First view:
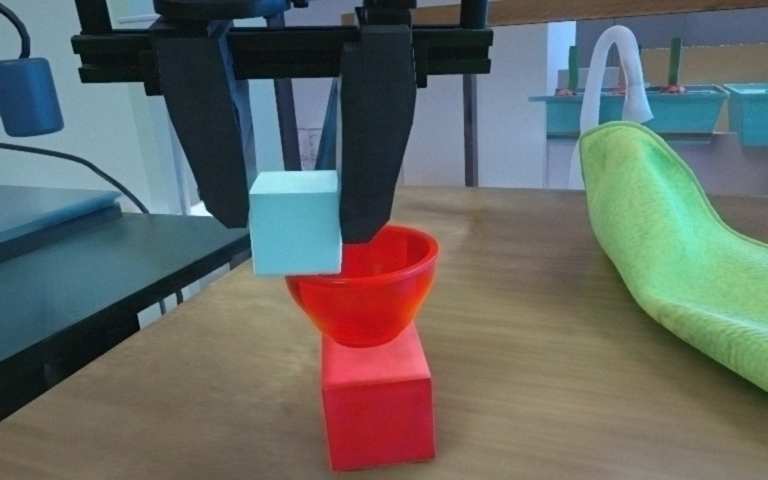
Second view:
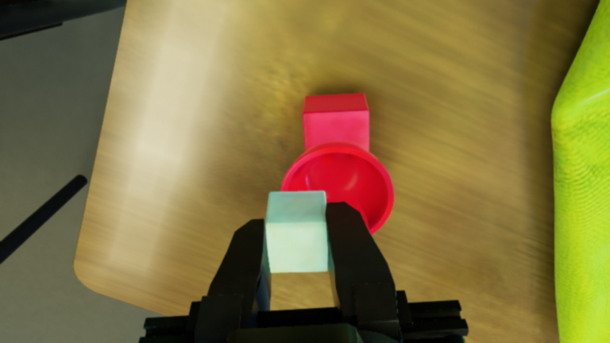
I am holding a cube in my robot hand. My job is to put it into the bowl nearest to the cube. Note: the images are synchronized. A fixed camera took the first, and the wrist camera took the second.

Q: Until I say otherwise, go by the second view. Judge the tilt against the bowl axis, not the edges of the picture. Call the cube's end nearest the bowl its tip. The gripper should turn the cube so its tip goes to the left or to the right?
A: So the tip goes to the right.
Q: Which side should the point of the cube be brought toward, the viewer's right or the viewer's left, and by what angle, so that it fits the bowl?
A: The viewer's right, 3°
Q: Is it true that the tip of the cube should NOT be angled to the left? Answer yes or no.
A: yes
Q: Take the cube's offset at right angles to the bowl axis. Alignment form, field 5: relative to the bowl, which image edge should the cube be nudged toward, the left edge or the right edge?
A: Right edge
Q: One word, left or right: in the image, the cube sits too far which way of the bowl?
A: left
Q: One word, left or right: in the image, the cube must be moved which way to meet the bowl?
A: right
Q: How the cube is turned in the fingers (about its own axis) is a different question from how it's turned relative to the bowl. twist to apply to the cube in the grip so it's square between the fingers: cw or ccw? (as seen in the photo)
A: ccw
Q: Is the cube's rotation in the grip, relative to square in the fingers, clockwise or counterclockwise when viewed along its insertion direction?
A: Clockwise
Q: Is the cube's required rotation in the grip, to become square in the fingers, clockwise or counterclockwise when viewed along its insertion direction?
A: Counterclockwise
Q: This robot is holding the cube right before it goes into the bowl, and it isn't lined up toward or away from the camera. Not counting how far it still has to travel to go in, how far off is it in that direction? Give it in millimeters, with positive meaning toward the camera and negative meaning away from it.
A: -7.6 mm
